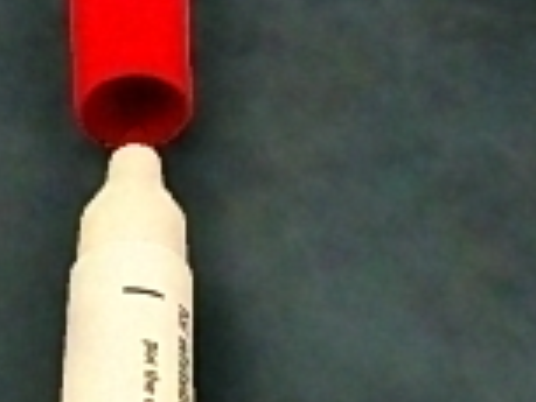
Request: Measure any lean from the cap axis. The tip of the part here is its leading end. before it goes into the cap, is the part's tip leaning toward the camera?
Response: no
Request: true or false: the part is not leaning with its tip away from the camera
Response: false
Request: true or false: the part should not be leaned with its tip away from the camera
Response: true
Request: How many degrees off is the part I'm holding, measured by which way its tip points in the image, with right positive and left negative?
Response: 3°
